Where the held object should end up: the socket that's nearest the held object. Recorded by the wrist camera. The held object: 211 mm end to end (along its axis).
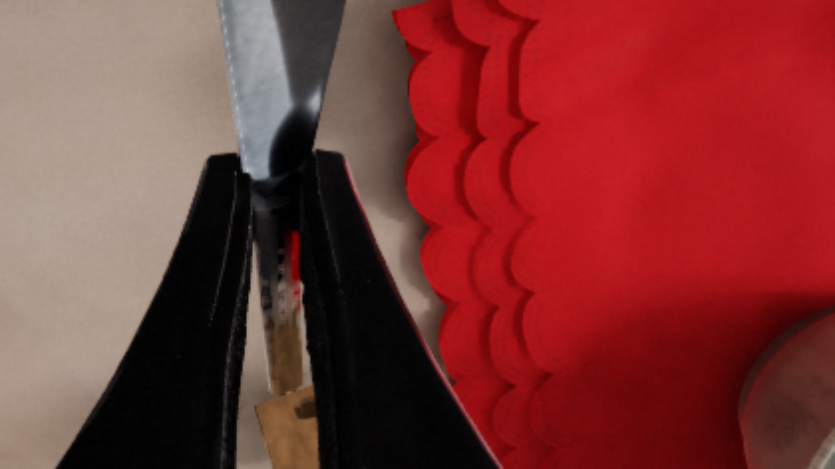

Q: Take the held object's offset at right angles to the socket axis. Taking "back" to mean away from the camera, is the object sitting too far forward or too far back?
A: too far forward

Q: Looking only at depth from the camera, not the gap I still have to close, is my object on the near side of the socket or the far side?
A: It's on the near side.

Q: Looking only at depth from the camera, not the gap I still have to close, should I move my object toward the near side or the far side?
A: Toward the far side.

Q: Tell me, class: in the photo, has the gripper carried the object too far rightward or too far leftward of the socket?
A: It has carried it too far leftward.

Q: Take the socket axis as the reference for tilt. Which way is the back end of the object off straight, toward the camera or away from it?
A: Toward the camera, by 8°.

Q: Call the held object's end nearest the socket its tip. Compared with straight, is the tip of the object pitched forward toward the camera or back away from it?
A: The tip is pitched back away from the camera.

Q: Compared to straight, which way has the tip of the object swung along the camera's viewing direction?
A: Away from the camera

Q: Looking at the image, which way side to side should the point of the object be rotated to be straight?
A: Right

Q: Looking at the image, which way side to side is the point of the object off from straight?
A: Left
